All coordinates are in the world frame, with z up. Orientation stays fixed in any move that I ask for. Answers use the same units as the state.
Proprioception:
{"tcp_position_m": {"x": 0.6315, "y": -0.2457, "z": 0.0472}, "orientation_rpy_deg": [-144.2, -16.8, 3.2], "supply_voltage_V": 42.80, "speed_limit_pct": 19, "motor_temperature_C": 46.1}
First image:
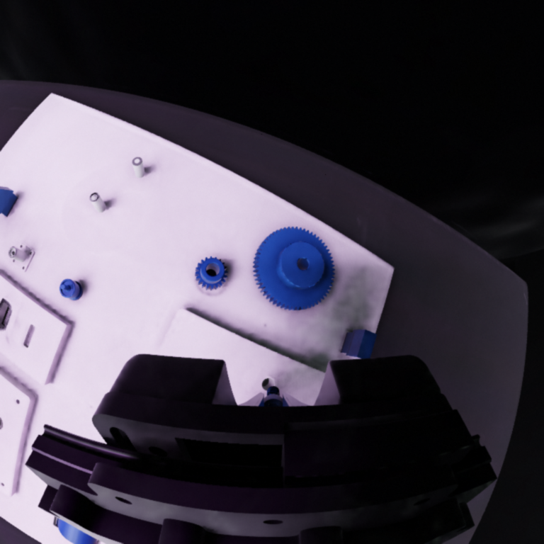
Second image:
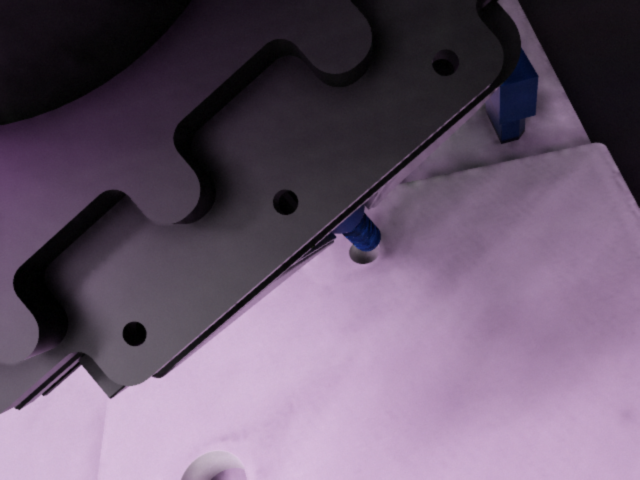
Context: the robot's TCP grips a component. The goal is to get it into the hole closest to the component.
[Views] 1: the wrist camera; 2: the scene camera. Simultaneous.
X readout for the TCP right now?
0.6315 m
